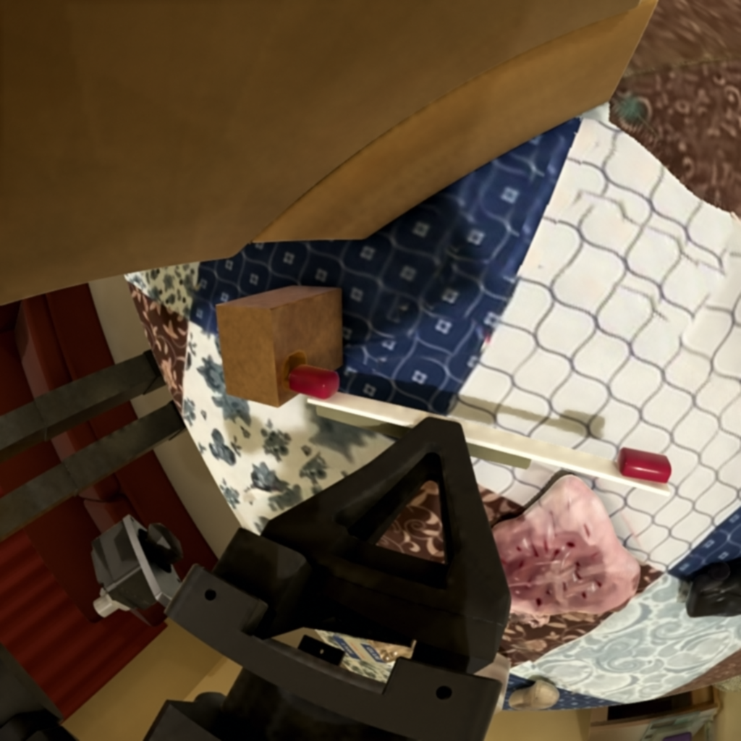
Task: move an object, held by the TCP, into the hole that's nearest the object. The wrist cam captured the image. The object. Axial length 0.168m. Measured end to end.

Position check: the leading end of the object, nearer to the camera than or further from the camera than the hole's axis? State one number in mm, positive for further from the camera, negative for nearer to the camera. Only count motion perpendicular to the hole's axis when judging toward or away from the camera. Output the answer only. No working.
-4.6
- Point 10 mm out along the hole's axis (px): (312, 373)

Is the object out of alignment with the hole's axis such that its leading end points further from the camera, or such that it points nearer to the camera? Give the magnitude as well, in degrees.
1° nearer
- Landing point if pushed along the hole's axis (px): (288, 375)
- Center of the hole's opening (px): (294, 370)
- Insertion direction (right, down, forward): [-0.91, -0.15, 0.37]
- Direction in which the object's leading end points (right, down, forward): [-0.91, -0.21, 0.36]
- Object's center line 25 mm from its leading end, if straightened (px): (343, 386)
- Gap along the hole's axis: 4.1 mm

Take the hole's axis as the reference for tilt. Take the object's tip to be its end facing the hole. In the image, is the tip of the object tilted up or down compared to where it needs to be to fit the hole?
up
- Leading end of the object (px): (295, 376)
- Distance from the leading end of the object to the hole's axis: 5.4 mm
